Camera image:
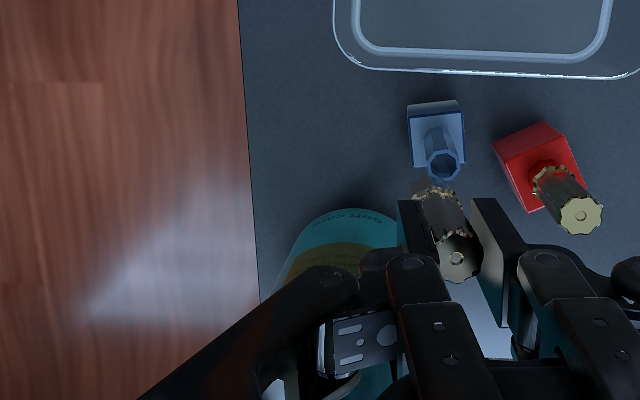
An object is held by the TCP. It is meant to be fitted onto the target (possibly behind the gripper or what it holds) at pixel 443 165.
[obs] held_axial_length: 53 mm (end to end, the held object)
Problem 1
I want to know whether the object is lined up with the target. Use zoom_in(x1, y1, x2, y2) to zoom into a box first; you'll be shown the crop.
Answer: zoom_in(370, 130, 500, 260)
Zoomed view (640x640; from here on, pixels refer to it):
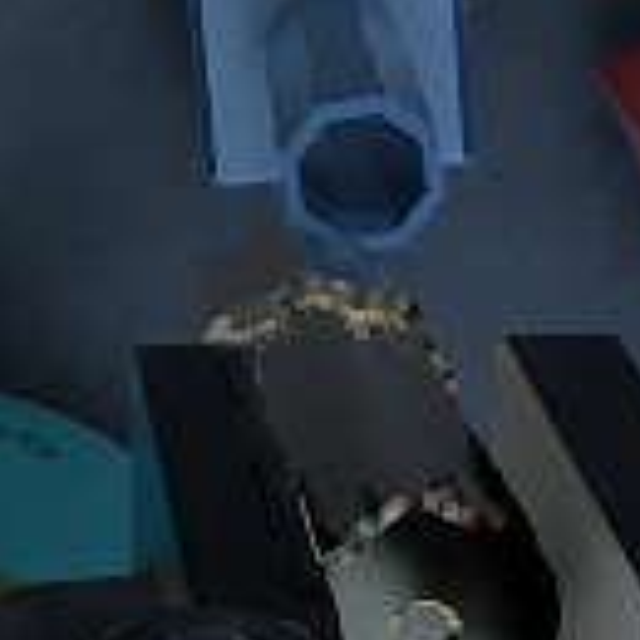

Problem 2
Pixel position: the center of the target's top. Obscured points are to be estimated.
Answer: [361, 176]

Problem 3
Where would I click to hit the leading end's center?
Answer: [284, 329]

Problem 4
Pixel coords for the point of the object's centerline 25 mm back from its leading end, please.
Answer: [340, 451]

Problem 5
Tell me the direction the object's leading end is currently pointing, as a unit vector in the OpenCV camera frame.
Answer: [0.03, -0.32, 0.95]

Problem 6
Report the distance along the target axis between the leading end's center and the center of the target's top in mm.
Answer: Can't tell exactly from nearly end-on: roughly 16 to 40 mm. A side view would help.

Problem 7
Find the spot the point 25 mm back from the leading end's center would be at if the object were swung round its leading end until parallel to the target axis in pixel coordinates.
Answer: [298, 442]

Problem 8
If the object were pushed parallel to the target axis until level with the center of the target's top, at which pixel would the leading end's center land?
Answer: [275, 251]

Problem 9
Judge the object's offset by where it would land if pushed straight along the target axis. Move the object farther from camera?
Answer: No

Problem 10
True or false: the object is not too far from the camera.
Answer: False

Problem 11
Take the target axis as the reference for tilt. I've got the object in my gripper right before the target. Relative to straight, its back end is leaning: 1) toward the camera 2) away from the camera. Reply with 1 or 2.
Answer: 2

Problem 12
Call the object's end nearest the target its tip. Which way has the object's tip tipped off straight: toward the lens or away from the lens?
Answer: Toward the lens, by 3°.

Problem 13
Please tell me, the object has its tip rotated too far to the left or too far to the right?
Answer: Too far to the left.

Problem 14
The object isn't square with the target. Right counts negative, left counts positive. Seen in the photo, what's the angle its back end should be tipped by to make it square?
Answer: 6°
